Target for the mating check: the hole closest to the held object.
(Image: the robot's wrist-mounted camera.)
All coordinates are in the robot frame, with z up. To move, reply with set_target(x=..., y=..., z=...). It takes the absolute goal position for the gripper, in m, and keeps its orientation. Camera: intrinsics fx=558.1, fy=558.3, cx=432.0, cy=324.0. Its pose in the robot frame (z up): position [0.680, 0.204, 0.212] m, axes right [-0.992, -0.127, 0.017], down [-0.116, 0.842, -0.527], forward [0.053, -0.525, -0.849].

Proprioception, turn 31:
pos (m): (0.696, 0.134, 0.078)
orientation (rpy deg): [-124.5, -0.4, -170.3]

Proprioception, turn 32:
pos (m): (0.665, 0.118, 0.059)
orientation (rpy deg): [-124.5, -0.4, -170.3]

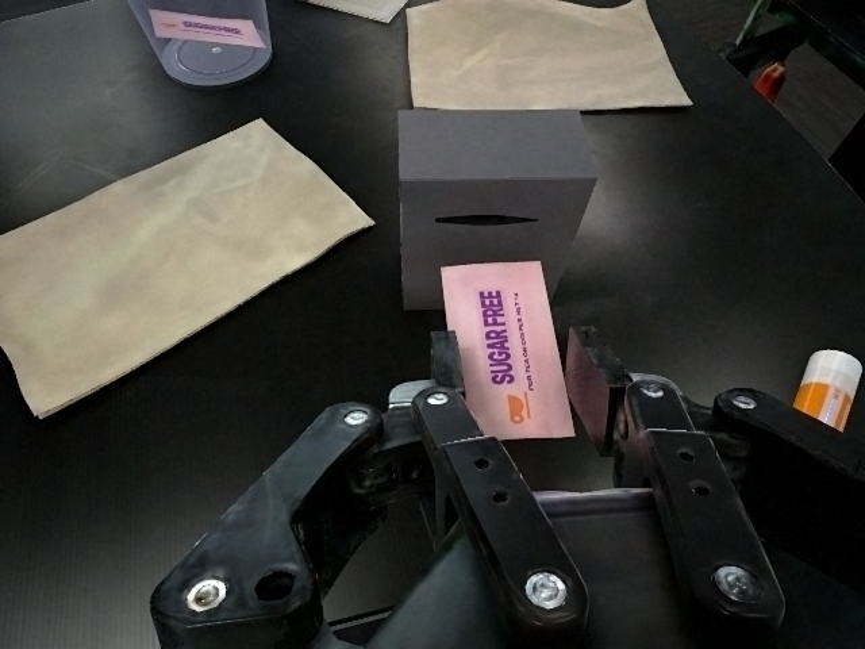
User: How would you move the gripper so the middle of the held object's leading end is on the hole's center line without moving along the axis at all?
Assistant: set_target(x=0.664, y=0.118, z=0.059)
